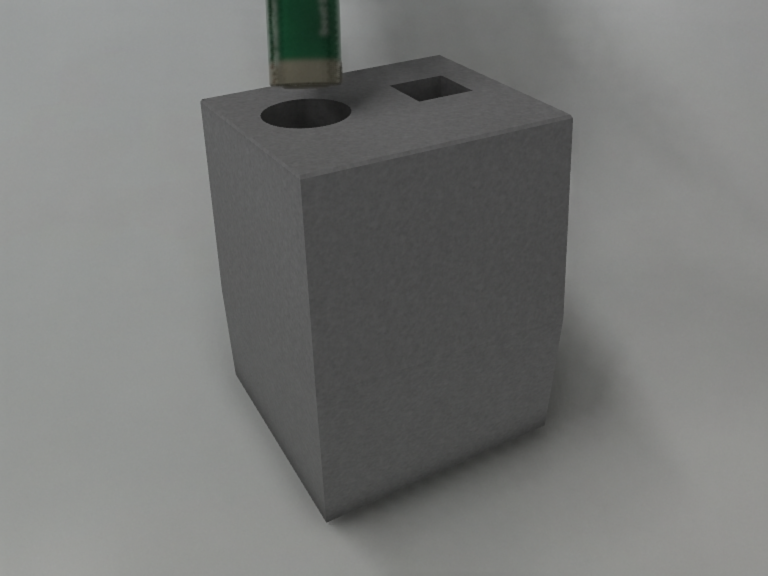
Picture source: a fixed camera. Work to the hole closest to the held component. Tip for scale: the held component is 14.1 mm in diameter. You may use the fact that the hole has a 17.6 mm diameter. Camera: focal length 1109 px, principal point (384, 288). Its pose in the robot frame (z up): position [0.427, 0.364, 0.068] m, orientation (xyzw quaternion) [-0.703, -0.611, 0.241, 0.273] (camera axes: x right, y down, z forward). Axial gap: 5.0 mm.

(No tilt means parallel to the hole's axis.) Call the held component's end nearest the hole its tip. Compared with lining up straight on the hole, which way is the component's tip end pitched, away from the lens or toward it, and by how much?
Toward the lens, 19°
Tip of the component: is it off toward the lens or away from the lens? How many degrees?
Toward the lens, 19°
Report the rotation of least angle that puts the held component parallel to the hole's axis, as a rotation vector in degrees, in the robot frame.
[2, 19, 0]
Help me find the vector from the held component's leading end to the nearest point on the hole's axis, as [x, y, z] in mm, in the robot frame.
[-0.2, -0.4, 0.0]
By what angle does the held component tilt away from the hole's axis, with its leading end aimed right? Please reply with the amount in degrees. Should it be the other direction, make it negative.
-1
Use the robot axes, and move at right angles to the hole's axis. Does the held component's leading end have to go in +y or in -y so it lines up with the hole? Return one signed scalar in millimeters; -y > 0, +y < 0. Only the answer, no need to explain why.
0
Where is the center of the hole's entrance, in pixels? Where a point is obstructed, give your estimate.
(306, 113)
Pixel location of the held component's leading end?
(306, 88)
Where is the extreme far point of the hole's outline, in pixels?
(305, 98)
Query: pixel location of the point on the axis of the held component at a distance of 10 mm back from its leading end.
(304, 34)
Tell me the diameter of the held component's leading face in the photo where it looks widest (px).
74
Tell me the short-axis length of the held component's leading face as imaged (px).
3
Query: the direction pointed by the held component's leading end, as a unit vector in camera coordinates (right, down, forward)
[0.03, 0.99, 0.14]
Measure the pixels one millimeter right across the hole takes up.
5.2
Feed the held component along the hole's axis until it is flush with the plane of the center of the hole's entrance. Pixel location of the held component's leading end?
(308, 113)
